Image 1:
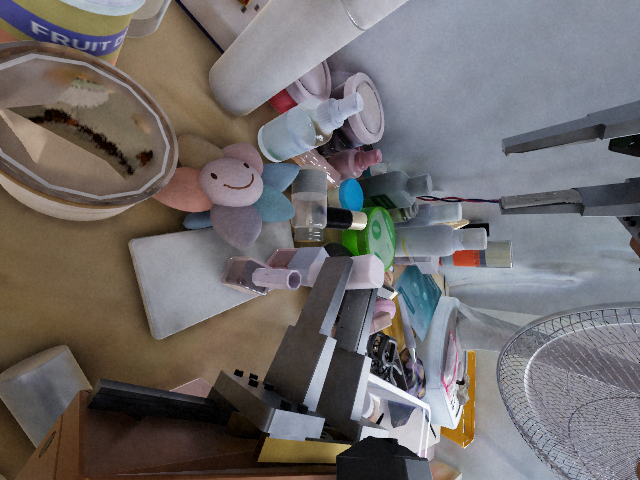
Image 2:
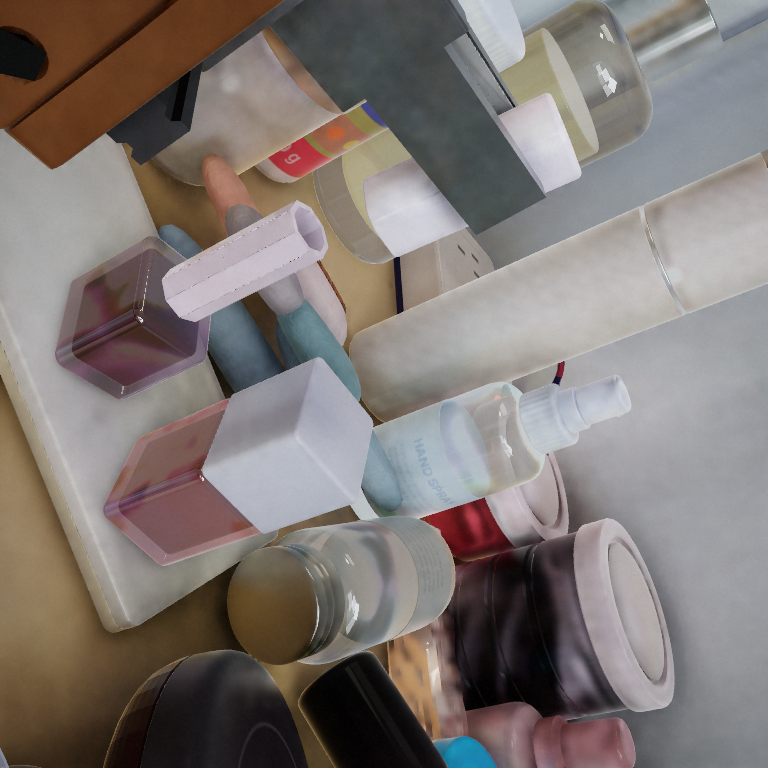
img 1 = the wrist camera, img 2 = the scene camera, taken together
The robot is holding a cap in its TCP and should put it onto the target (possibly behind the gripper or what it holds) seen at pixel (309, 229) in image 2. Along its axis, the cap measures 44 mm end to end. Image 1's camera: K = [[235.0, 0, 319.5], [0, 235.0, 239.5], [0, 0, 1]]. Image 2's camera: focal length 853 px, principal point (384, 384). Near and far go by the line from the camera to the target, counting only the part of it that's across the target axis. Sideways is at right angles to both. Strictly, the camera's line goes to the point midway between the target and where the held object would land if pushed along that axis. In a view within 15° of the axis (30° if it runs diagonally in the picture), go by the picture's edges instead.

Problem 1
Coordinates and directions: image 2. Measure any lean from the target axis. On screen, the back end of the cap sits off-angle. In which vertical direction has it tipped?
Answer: Down
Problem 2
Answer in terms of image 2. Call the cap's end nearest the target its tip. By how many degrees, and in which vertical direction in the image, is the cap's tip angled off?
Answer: 3° up
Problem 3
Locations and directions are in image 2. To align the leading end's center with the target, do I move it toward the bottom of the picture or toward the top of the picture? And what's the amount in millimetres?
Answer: up, 5.2 mm
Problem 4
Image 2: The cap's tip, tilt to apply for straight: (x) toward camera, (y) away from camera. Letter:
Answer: y
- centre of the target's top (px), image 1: (294, 280)
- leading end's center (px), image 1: (316, 276)
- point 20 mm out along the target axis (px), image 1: (316, 282)
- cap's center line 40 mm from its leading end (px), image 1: (371, 271)
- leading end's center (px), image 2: (380, 218)
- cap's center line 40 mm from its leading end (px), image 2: (550, 141)
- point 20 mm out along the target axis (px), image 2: (382, 190)
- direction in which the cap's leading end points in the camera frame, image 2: [-0.89, 0.34, 0.31]
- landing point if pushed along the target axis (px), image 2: (321, 248)
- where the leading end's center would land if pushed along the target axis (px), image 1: (299, 275)
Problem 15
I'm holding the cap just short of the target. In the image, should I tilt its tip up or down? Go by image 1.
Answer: Up
